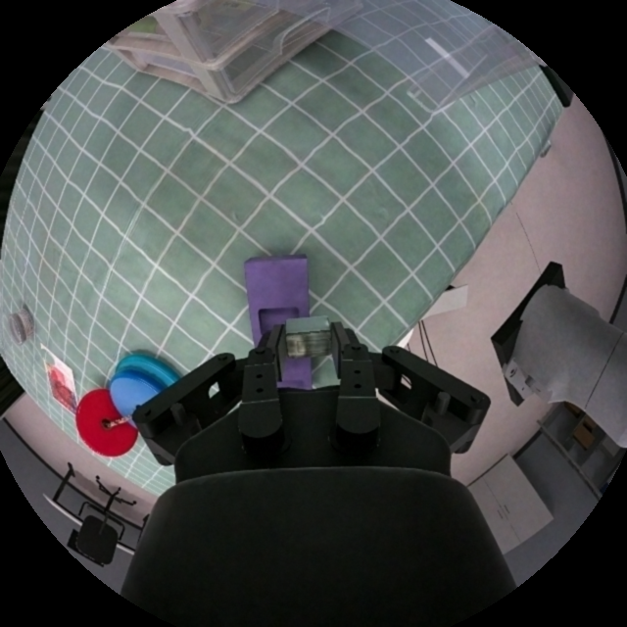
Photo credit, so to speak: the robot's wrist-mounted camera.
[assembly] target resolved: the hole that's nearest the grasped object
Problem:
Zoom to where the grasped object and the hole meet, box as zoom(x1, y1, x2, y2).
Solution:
zoom(220, 240, 380, 400)
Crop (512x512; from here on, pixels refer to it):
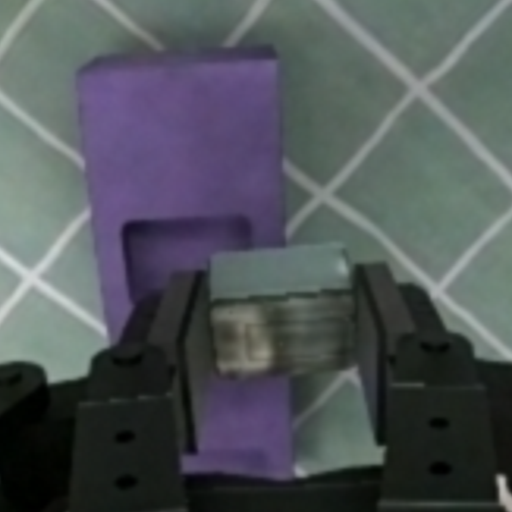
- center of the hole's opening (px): (188, 262)
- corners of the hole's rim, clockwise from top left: (119, 221), (251, 214), (255, 302), (130, 308)
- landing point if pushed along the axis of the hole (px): (274, 252)
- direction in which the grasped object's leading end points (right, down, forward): [-0.08, -0.53, 0.84]
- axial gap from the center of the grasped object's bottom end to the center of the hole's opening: 19.9 mm
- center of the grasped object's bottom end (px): (279, 286)
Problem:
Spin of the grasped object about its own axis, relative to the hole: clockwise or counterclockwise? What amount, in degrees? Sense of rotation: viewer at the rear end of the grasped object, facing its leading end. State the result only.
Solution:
2 degrees counterclockwise
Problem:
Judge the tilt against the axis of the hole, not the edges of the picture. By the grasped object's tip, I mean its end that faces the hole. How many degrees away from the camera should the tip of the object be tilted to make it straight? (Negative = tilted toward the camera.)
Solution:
11°
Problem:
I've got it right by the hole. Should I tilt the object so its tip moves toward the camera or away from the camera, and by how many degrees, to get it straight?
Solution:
Tip away from the camera, 11°
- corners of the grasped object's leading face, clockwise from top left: (205, 250), (346, 239), (347, 318), (216, 329)
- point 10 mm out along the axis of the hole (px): (186, 279)
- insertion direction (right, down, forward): [-0.08, -0.36, 0.93]
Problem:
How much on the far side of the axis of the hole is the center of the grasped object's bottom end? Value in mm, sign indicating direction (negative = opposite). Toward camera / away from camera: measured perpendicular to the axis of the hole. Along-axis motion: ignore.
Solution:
-2.7
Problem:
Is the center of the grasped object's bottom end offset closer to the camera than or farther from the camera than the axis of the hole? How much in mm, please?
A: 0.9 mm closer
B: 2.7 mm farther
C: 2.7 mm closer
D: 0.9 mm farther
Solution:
C
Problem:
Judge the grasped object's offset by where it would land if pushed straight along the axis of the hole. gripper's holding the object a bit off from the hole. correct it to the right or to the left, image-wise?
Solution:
to the left
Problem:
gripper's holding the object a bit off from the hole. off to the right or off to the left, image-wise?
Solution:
to the right
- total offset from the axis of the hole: 21.6 mm
